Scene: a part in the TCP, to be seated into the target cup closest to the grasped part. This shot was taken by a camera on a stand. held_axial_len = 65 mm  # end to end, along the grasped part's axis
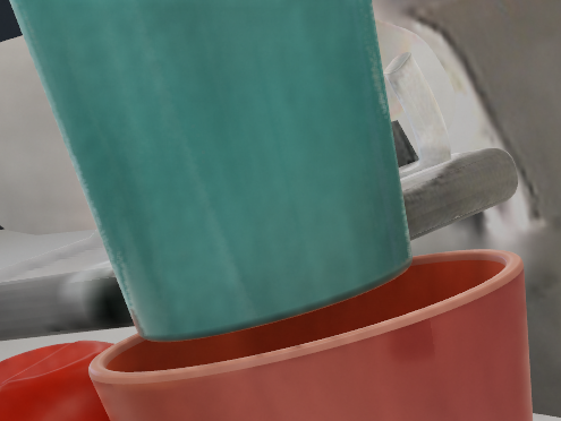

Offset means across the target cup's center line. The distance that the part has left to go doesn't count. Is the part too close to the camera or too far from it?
Too close
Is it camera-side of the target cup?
Yes.
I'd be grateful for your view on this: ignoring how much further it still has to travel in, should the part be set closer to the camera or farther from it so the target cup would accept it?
farther
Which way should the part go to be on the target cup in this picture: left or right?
right
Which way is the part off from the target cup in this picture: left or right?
left
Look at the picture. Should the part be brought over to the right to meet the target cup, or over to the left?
right
